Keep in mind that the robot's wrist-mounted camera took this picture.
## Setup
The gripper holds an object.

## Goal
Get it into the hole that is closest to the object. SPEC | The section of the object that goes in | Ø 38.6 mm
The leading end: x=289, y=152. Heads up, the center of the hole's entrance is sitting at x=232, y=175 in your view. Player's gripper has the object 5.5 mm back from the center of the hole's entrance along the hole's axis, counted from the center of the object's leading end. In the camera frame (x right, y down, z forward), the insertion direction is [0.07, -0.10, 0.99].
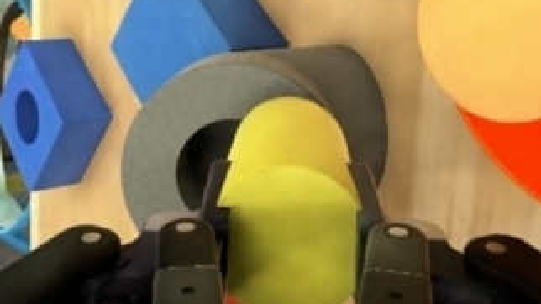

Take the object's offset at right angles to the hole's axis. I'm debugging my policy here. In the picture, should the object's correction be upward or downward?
Downward
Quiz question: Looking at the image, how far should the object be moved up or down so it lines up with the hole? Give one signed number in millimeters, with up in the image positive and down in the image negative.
-10 mm
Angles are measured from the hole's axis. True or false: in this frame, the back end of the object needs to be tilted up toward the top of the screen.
True
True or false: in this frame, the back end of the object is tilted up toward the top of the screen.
False
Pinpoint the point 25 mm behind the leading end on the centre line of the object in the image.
x=289, y=176
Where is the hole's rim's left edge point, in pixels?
x=175, y=174
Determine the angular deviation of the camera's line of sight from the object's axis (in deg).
16 degrees
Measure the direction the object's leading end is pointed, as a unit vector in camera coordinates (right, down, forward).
[0.07, -0.15, 0.99]
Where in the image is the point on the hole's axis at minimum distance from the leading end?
x=231, y=179
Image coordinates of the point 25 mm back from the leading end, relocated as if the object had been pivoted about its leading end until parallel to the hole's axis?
x=289, y=172
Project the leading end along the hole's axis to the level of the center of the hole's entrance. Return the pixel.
x=289, y=149
